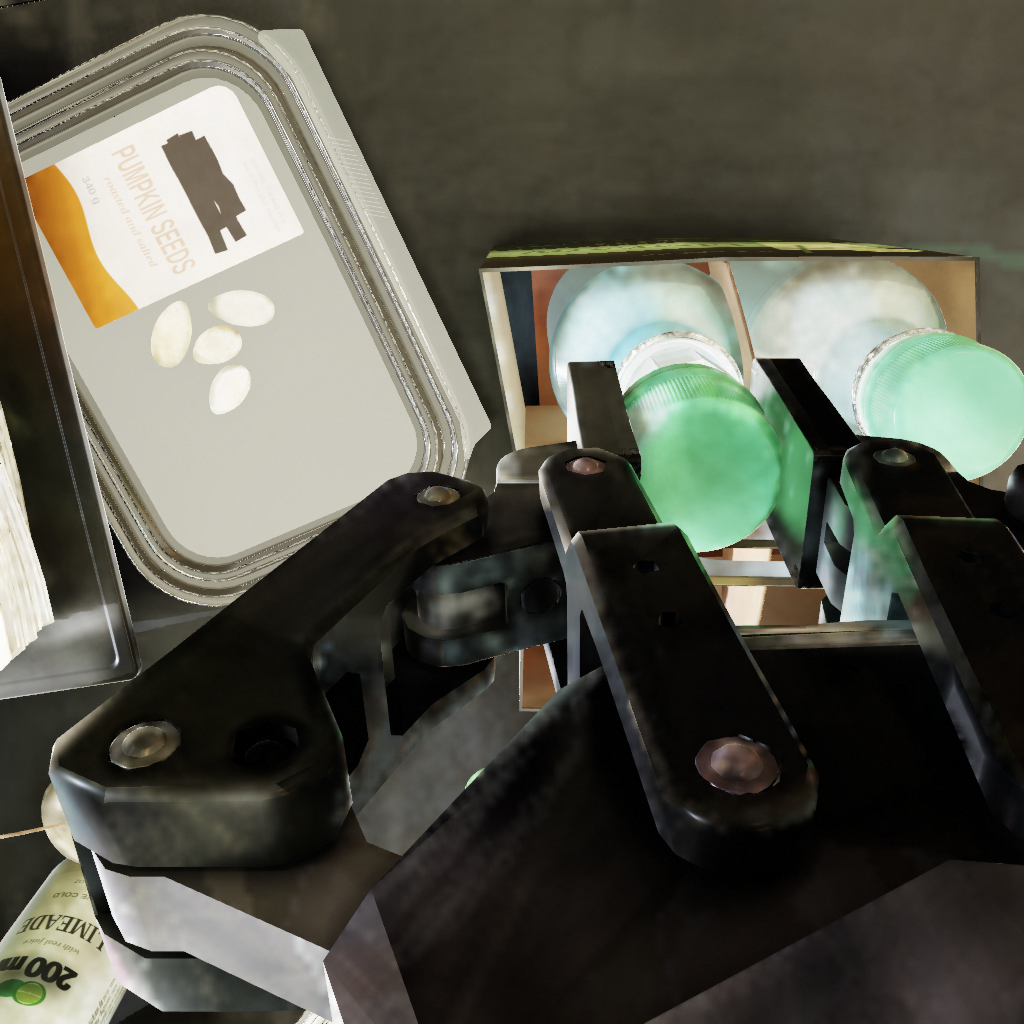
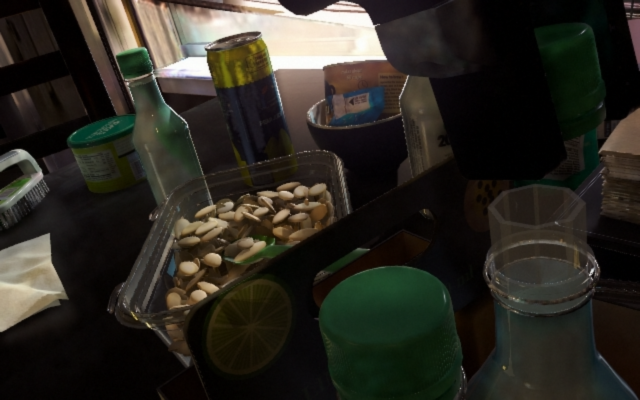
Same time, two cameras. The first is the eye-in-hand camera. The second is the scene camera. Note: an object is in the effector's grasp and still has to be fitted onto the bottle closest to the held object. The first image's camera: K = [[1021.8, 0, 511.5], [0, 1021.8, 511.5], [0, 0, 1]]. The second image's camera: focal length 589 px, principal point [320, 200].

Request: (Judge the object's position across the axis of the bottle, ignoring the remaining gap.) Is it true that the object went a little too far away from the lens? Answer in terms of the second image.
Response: Yes

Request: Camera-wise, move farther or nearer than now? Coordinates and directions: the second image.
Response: Nearer

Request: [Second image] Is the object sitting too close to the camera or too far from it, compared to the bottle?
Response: Too far

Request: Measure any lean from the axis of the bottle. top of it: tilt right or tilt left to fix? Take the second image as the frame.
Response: right

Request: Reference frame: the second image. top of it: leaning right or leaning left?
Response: left

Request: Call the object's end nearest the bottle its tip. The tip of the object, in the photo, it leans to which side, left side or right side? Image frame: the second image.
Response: right

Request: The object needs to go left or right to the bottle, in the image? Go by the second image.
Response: Left

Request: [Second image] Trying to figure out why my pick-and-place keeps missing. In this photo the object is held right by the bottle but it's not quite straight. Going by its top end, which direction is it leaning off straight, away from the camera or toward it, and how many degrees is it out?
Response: Away from the camera, 3.2°

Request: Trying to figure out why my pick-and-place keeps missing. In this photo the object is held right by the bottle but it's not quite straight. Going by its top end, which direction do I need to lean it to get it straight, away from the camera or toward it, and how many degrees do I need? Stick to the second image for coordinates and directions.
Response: Toward the camera, 3.2°
